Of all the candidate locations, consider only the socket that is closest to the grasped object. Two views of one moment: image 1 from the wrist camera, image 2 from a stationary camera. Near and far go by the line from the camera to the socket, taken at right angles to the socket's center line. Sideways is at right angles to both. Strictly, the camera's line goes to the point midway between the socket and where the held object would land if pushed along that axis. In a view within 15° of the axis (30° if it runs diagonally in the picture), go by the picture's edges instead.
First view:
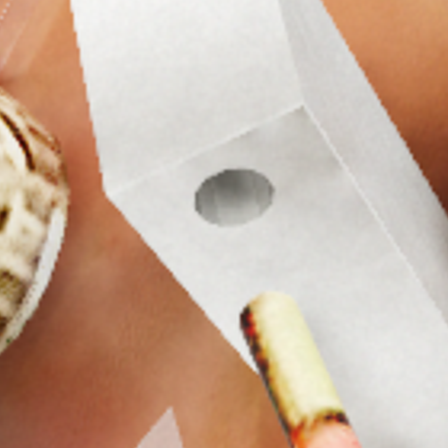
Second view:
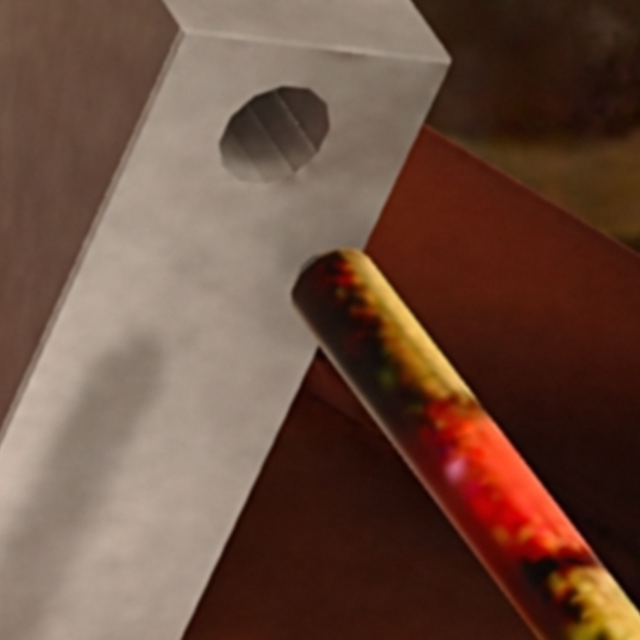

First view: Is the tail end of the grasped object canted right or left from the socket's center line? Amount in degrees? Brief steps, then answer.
Leading end at (263, 305)
10 mm back along its center line: (292, 371)
If it were straight, that would be at (279, 374)
The difference has a component of 13.3 px right
At about 9.02 px/mm, that's 13.3 / 9.02 = 1.5 mm
Its tail end leans asin(1.5 / 10) = 9° that way, so its leading end points left
Answer: 9° right
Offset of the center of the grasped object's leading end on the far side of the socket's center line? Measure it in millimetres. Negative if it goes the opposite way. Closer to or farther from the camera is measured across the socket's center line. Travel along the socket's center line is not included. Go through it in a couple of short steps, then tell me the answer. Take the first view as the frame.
The first view: leading end at (263, 305), socket at (233, 197)
The second view: leading end at (321, 271), socket at (274, 134)
Let g be the gap along the axis, d the offset away from the first view's camera, and s the offset to the right in the first view
s ≈ 0.6 mm
In the first view it looks 12.4 mm out along the axis: 0.73 g + 0.68 d = 12.4
In the second view it looks -2.9 mm across the axis (right is positive): -0.92 d + 0.4 s = -2.9
Solving: g = 13.8 mm, d = 3.4 mm
Answer: 3.4
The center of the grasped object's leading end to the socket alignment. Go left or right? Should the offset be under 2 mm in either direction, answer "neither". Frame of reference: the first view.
neither
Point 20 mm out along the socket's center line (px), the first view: (263, 330)
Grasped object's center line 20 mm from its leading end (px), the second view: (447, 437)
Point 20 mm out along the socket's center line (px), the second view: (373, 284)
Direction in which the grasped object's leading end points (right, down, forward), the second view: [-0.43, -0.64, 0.64]
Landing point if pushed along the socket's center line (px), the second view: (254, 169)
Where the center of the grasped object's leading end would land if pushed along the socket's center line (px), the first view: (243, 216)
